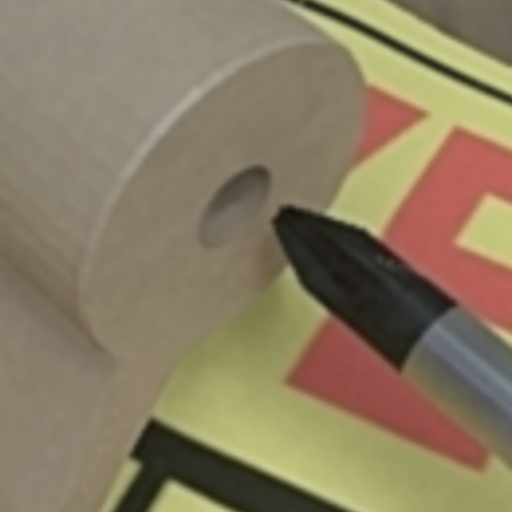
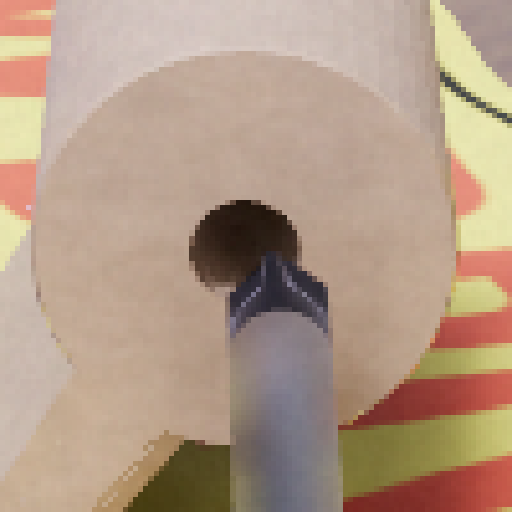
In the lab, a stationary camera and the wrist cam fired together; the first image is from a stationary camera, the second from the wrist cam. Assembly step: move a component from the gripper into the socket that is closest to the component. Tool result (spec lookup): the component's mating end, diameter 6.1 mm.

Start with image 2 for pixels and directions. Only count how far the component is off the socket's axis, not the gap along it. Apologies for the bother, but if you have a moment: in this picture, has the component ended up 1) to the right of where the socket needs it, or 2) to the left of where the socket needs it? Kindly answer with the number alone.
1
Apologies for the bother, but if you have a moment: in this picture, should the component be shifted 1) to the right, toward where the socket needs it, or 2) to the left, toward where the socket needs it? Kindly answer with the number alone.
2
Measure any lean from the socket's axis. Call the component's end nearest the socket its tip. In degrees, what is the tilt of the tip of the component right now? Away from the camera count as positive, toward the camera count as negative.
-3°
